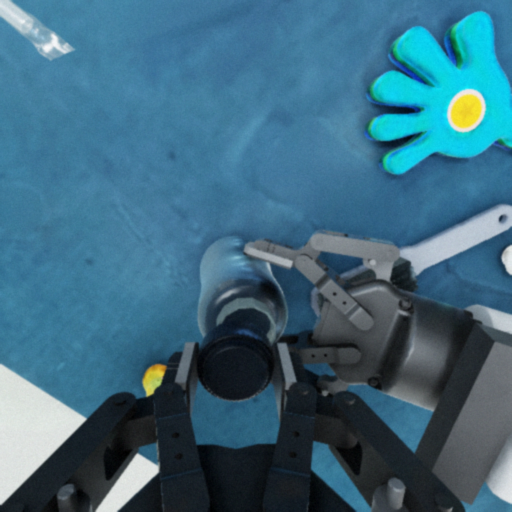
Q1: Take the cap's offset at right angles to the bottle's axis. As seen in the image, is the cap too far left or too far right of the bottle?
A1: Too far left
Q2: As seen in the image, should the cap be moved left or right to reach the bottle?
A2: Right
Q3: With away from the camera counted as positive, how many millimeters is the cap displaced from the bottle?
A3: 6.0 mm
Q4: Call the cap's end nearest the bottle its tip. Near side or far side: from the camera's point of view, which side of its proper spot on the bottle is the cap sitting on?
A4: Far side
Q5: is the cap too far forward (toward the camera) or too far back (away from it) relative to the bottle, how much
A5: too far back, 6.0 mm
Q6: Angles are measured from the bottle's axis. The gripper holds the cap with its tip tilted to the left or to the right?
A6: The tip is tilted to the right.
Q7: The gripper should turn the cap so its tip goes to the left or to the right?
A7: So the tip goes to the left.
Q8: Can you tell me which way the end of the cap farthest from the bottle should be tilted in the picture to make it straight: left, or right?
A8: Right
